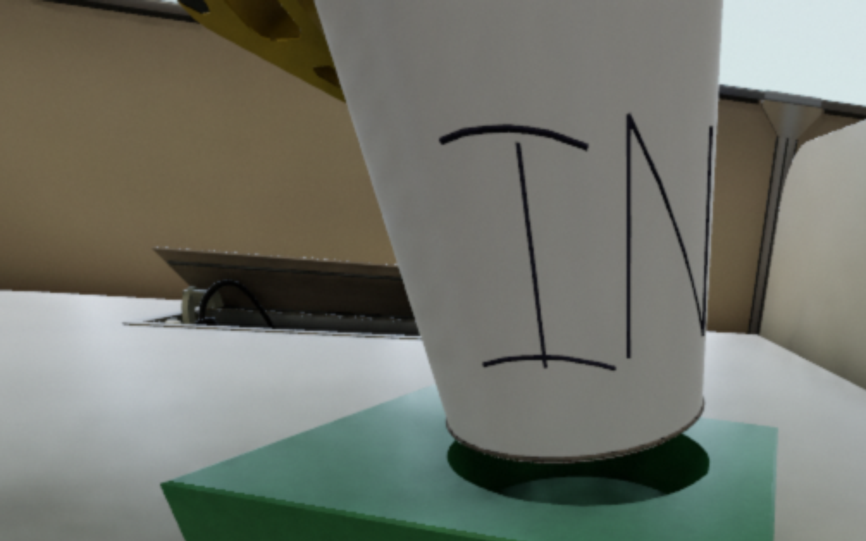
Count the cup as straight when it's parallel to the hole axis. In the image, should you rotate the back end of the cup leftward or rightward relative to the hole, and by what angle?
Rightward, 6°
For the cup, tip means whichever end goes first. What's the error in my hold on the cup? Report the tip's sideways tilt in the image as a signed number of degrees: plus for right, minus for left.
6°
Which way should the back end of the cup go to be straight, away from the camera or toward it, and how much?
Away from the camera, 5 degrees.
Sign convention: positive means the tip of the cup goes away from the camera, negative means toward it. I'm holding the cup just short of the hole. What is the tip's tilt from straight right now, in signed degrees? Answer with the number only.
5
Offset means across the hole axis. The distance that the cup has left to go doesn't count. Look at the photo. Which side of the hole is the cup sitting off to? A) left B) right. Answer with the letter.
A
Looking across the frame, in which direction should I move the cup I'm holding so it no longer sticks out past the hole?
To the right.
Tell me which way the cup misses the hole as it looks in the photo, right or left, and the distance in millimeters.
Left, 1.4 millimeters
